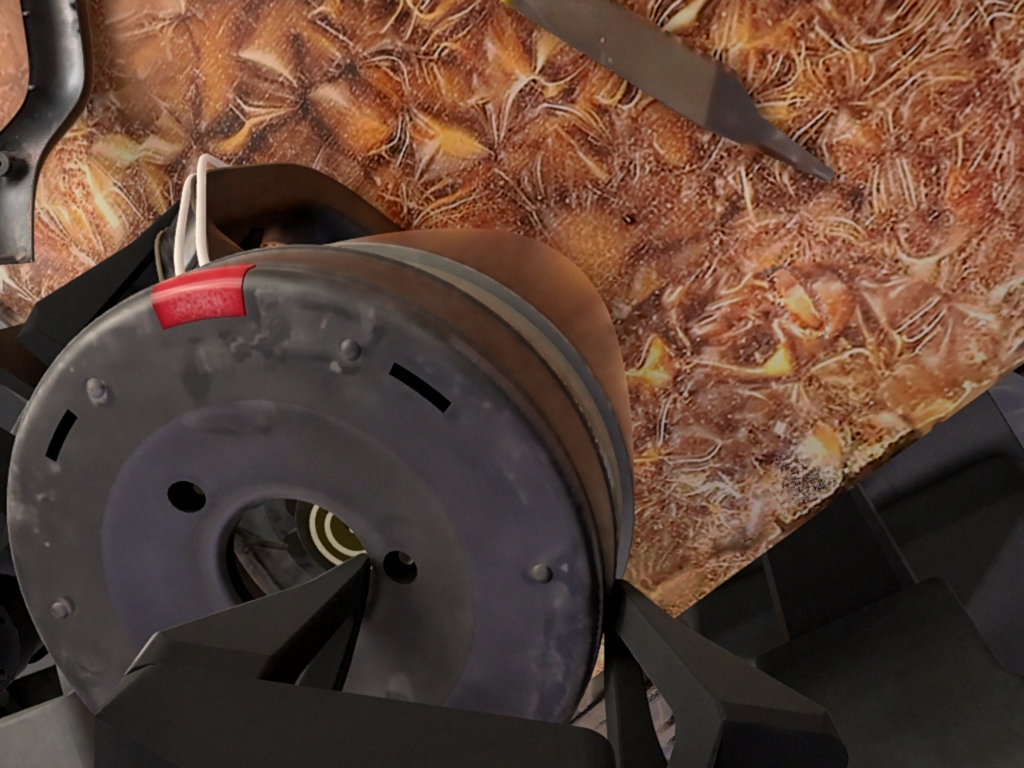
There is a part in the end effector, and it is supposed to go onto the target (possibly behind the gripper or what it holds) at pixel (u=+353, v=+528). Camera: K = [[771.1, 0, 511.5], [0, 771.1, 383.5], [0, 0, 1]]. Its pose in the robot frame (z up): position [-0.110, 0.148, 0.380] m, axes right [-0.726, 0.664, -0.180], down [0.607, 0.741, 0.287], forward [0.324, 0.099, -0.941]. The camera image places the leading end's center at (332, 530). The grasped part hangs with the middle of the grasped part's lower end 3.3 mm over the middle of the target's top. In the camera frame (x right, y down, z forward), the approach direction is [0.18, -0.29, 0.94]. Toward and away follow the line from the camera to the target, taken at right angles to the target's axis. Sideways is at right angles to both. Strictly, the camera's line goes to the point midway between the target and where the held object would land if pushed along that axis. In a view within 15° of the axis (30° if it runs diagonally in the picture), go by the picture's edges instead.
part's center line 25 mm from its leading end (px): (291, 578)
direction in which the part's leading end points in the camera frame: [0.17, -0.28, 0.94]
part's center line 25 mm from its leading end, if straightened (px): (290, 579)
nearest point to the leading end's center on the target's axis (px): (348, 534)
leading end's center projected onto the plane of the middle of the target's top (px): (336, 525)

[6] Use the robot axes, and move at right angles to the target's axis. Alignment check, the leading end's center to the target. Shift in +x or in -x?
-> -x

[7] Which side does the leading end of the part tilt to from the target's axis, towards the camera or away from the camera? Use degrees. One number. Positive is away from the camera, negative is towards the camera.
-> 0.4

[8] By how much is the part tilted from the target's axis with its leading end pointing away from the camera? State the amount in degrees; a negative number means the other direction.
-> 0.4

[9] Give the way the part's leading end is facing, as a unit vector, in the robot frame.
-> [0.01, 0.00, -1.00]

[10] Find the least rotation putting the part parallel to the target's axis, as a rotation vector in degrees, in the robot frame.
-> [0, 0, 0]
